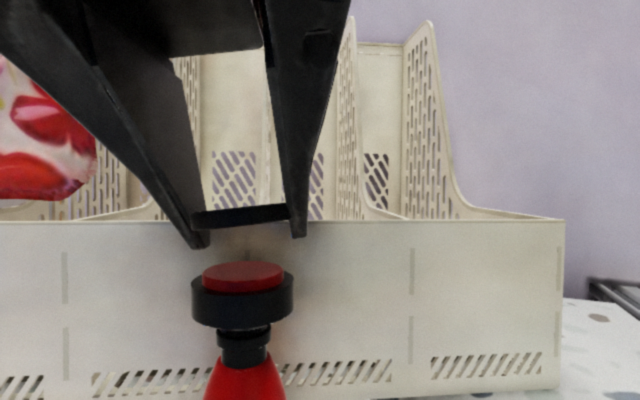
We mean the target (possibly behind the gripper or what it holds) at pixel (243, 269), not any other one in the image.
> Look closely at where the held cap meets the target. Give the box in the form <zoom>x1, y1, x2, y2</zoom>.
<zoom>180, 150, 360, 330</zoom>
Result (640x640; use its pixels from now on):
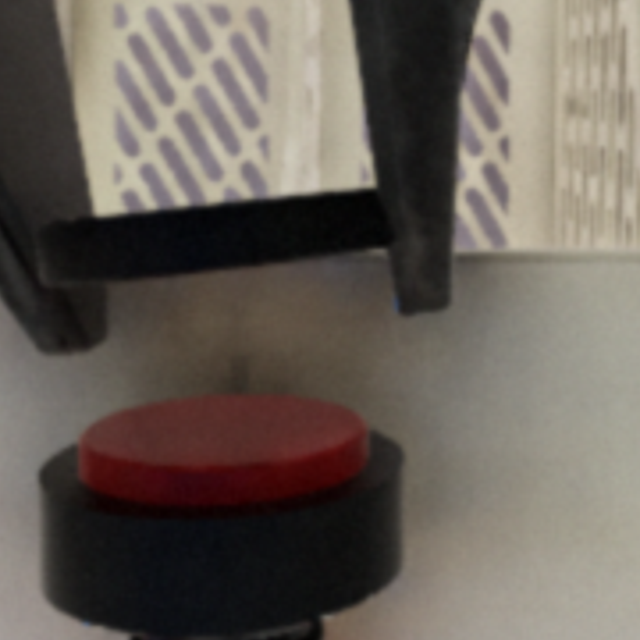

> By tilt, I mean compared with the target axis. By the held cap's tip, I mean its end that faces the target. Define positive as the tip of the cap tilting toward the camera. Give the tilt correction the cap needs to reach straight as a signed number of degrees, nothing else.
-5.8

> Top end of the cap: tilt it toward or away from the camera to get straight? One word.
toward

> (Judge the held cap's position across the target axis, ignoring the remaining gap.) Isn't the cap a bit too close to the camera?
No
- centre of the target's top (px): x=226, y=426
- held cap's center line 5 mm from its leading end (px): x=226, y=218
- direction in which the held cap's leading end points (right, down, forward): [0.11, 0.99, -0.02]
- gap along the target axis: 18 mm
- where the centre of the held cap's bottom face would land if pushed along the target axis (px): x=232, y=418
